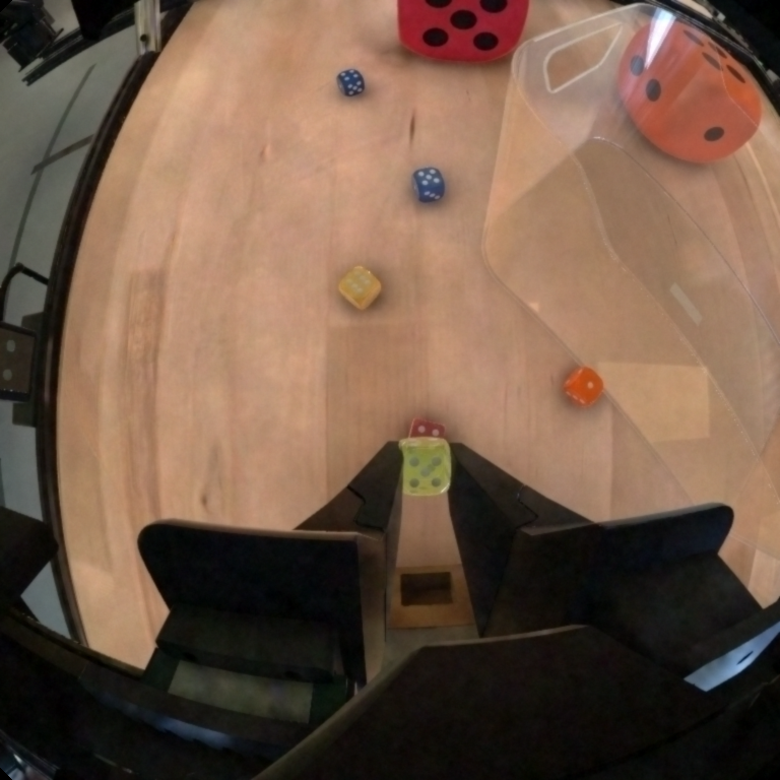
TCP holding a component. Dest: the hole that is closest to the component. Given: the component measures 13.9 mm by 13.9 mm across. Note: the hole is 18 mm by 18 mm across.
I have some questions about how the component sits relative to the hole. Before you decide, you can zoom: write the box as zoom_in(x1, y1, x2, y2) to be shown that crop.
zoom_in(280, 350, 550, 620)
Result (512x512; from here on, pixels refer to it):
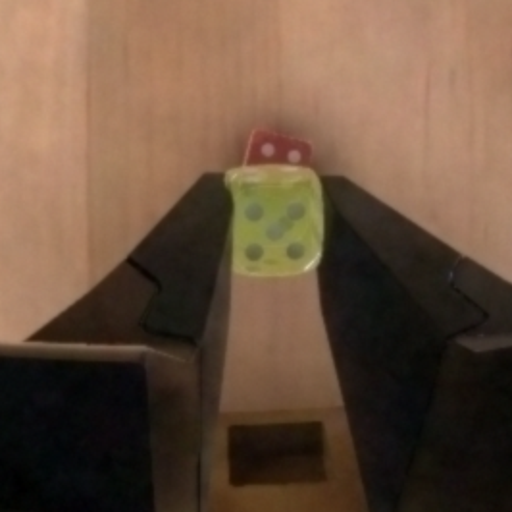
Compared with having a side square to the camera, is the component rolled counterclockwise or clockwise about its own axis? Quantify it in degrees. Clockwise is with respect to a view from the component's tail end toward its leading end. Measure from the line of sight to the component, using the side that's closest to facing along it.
4.7° counterclockwise
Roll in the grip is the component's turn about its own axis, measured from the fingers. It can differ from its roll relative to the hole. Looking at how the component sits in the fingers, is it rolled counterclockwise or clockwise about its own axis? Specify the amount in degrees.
0.7° clockwise
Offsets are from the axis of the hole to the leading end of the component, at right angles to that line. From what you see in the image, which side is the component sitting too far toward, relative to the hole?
The left
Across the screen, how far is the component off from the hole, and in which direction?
1.3 mm to the left
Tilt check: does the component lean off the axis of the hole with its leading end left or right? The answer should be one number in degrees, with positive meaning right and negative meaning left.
-0.7
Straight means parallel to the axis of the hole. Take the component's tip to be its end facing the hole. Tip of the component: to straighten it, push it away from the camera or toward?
Away
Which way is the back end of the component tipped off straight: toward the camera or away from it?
The back end is tipped away from the camera.
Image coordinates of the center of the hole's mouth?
(279, 452)
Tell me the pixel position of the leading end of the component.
(270, 261)
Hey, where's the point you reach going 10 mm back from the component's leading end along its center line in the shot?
(271, 198)
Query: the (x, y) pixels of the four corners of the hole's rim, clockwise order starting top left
(227, 425), (323, 420), (336, 480), (228, 486)
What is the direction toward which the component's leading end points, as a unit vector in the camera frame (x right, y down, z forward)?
[0.02, 1.00, 0.08]
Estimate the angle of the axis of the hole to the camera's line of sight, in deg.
51.7
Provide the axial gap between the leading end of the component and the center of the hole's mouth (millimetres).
37.9
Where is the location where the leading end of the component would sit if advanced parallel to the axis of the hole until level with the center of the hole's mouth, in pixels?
(271, 455)
